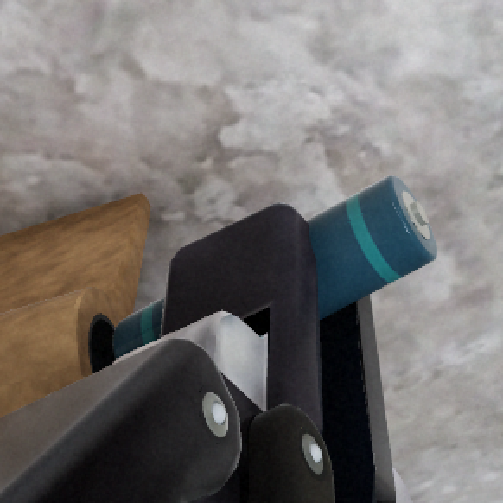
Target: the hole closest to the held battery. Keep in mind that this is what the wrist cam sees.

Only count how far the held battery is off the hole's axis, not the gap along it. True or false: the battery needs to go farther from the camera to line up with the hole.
True
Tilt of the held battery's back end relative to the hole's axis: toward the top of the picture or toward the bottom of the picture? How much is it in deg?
10° up
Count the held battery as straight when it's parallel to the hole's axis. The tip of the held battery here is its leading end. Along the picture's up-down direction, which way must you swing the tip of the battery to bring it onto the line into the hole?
Upward
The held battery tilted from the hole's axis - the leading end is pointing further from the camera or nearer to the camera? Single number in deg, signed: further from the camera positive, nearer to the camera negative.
10
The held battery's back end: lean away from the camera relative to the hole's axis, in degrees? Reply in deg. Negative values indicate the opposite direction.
-10
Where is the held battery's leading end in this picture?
(136, 363)
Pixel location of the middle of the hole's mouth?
(110, 365)
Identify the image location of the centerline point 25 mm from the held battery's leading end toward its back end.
(273, 290)
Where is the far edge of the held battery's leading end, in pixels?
(156, 356)
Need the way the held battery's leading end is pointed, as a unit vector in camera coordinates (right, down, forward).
[-0.84, 0.50, 0.20]
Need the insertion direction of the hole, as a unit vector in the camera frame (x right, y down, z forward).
[-0.95, 0.30, 0.09]
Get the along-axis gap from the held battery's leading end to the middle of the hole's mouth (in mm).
5
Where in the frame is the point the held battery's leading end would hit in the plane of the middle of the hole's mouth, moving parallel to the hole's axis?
(105, 372)
